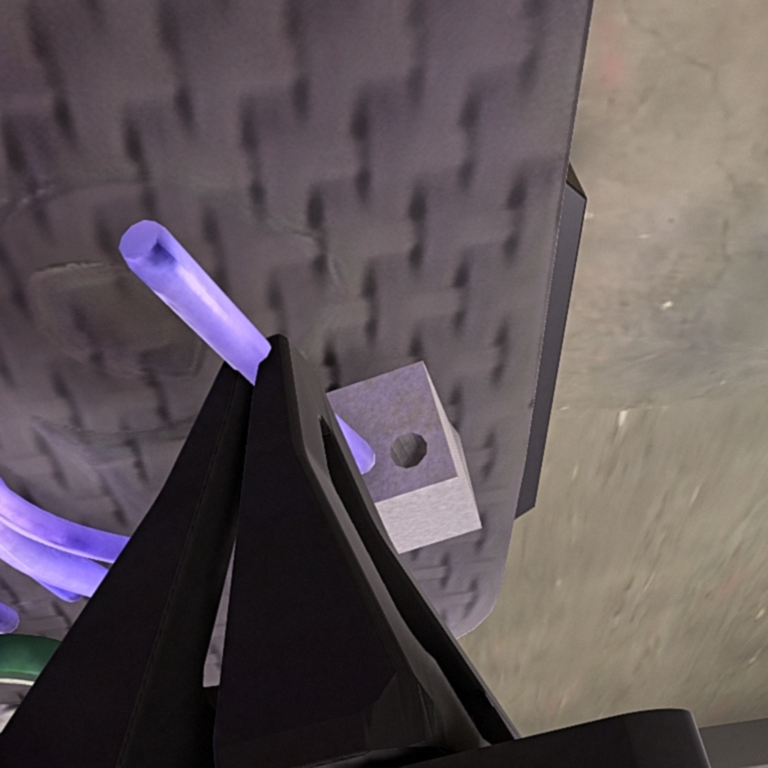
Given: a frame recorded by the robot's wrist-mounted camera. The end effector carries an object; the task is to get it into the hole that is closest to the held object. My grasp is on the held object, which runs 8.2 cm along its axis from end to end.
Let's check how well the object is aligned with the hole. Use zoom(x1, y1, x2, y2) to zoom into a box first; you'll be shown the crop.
zoom(270, 350, 460, 540)
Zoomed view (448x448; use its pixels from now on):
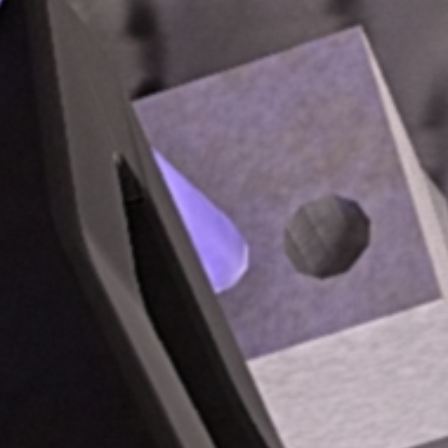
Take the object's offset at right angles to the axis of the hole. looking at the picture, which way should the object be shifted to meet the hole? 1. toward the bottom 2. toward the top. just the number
2
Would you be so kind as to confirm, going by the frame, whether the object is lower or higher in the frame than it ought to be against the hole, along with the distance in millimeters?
Lower, 3.7 mm
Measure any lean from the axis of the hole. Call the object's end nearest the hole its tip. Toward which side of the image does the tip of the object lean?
Right
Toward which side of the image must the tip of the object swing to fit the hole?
Left
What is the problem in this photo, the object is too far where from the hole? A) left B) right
A
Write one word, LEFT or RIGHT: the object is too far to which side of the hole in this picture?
LEFT
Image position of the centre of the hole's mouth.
[327, 236]
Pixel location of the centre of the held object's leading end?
[219, 264]
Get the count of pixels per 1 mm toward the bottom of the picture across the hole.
10.4
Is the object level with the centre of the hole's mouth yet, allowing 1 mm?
No
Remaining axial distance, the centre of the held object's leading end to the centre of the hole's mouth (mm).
4.8 mm
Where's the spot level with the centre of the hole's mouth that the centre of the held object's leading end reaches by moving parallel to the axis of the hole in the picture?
[232, 282]
